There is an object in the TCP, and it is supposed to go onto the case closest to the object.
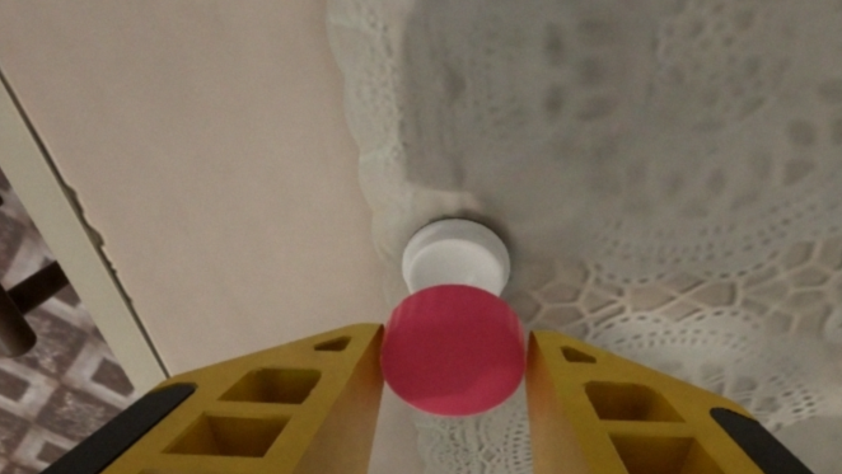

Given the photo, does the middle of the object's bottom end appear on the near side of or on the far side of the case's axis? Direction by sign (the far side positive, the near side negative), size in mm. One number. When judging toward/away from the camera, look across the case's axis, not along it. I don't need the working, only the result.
-8
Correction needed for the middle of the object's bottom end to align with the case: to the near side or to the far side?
far side
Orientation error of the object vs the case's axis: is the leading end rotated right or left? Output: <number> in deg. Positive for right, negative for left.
0
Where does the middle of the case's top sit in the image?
(454, 281)
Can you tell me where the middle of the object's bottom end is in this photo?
(454, 339)
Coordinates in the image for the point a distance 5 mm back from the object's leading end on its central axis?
(453, 357)
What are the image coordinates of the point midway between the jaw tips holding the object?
(454, 346)
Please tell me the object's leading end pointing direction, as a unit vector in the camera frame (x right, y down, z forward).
[0.02, -0.47, 0.88]
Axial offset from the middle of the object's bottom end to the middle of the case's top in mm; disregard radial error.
30 mm
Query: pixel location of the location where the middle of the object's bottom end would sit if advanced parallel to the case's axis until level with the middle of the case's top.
(459, 256)
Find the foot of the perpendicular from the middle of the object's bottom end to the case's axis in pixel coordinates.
(449, 367)
